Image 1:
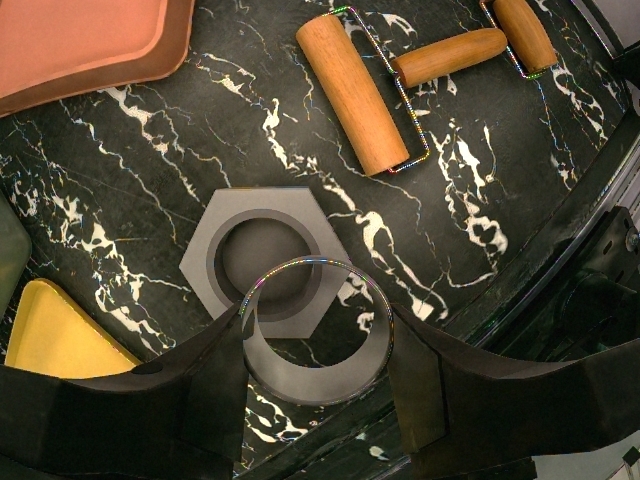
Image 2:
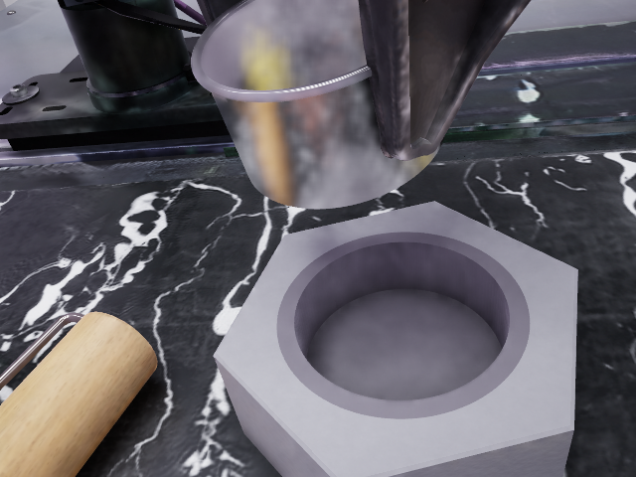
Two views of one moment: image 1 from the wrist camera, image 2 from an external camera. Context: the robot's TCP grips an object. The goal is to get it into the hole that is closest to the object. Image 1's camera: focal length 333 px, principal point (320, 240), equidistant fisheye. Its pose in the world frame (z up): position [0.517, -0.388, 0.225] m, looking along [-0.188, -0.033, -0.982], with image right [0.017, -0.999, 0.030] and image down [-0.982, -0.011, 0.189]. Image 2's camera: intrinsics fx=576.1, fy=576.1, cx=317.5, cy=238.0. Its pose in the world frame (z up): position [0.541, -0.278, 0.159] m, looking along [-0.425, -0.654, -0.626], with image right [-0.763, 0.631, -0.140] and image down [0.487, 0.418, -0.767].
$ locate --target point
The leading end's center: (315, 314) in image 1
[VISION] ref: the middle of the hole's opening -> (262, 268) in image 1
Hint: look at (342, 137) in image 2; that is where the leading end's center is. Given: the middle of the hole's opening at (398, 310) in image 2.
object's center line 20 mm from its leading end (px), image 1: (315, 326)
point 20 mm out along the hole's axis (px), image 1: (257, 278)
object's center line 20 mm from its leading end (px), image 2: (325, 75)
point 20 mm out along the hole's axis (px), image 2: (394, 256)
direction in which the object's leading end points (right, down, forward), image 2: [0.25, 0.68, 0.69]
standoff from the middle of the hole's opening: 39 mm
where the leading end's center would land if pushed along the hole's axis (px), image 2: (356, 244)
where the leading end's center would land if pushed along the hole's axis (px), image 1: (314, 287)

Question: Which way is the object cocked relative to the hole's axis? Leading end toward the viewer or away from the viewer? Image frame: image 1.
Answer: away

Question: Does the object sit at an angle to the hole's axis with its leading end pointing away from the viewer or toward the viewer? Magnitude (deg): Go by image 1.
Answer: 9° away

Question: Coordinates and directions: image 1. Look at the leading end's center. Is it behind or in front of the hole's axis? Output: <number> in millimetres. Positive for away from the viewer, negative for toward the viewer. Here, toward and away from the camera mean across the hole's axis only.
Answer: 5

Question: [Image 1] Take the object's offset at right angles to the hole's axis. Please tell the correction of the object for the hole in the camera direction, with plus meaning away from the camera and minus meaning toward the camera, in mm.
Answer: -5 mm

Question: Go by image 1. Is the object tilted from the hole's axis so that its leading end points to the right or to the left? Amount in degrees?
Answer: 3° right

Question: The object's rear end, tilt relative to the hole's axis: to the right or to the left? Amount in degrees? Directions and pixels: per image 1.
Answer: 3° left

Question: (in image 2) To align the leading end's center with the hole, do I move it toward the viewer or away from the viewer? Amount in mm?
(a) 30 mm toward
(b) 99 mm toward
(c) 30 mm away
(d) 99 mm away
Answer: a
